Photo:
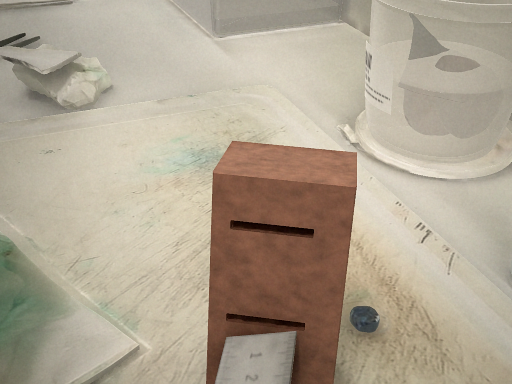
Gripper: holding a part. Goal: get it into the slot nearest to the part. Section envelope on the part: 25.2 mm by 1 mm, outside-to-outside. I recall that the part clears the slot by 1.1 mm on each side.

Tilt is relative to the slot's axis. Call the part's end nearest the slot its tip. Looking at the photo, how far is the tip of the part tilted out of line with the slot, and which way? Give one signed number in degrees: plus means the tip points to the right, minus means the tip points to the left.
-2.1°
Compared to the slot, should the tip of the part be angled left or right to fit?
Right.
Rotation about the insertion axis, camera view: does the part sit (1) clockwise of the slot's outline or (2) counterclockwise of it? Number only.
2
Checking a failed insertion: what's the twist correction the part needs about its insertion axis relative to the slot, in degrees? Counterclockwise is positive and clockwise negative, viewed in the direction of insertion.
-15.5°
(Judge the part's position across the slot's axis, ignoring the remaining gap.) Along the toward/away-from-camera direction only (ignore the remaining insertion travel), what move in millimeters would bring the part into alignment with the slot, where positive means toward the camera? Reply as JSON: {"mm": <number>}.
{"mm": 4.3}
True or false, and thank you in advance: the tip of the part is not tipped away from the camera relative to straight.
True
